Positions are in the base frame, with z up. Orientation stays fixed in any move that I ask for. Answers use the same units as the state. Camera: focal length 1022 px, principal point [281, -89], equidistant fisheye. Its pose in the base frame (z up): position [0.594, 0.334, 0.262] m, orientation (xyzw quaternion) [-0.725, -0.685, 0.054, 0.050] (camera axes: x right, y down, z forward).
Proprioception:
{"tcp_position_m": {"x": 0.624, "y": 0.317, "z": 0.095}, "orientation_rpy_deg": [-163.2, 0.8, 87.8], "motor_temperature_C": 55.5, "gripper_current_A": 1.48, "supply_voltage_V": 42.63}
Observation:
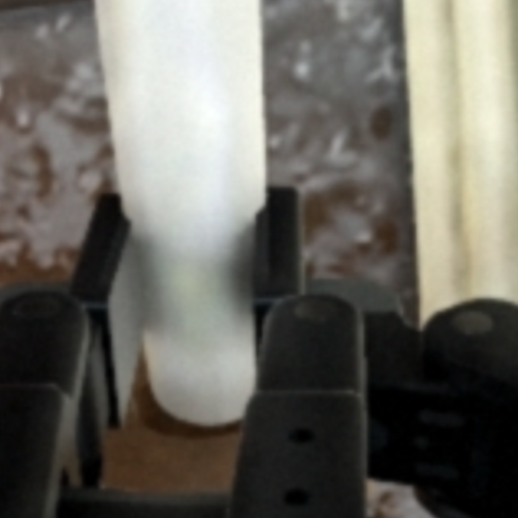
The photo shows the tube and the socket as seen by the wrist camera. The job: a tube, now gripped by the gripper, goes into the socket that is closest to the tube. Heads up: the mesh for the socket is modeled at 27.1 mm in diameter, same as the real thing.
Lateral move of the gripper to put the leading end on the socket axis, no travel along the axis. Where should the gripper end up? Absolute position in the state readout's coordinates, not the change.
{"x": 0.623, "y": 0.315, "z": 0.090}

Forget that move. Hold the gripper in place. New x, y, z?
{"x": 0.624, "y": 0.317, "z": 0.095}

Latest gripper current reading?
1.48 A
